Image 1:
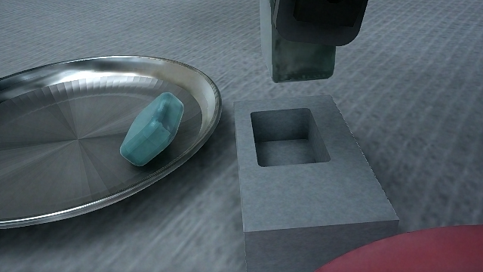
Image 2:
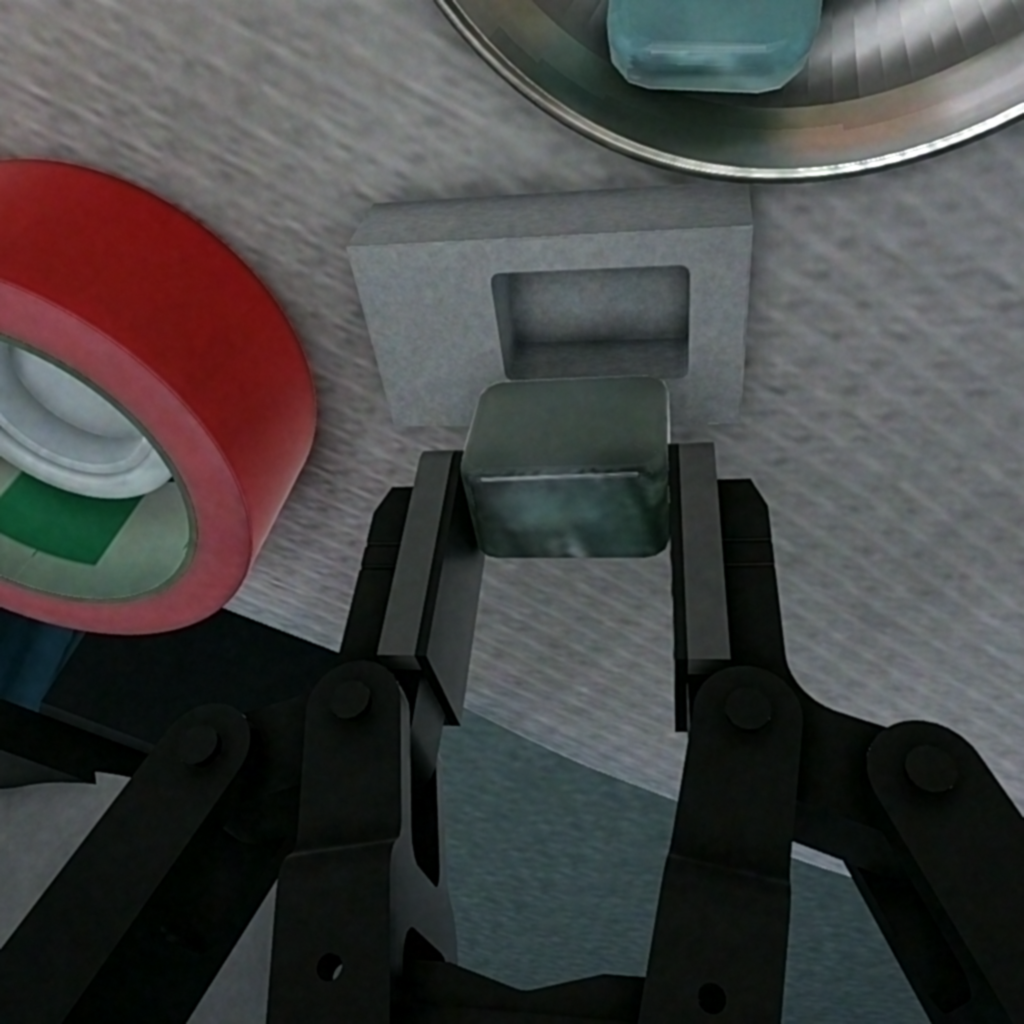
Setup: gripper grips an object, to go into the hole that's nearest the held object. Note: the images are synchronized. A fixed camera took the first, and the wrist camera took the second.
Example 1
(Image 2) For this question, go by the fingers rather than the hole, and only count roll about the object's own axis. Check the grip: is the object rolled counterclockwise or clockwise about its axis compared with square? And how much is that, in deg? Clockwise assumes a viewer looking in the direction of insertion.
Counterclockwise, 1 degree
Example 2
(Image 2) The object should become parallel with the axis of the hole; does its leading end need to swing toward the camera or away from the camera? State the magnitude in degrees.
0 degrees
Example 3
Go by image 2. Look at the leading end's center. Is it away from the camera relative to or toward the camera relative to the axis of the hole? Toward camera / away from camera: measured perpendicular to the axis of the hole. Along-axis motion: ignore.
Away
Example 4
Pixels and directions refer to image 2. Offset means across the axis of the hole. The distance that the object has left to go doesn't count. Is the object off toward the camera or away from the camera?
away from the camera
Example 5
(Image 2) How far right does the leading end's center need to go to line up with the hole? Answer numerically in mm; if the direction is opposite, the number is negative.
0
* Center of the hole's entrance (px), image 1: [286, 134]
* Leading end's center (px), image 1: [294, 65]
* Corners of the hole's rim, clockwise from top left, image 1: [249, 112], [309, 107], [332, 161], [258, 167]
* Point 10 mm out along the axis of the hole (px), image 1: [286, 110]
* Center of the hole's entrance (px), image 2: [591, 327]
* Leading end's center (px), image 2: [578, 419]
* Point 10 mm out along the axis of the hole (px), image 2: [586, 355]
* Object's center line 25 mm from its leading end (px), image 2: [564, 518]
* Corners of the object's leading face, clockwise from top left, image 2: [487, 378], [661, 370], [665, 459], [504, 463]
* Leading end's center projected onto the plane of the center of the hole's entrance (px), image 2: [591, 337]
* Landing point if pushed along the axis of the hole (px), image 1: [292, 133]
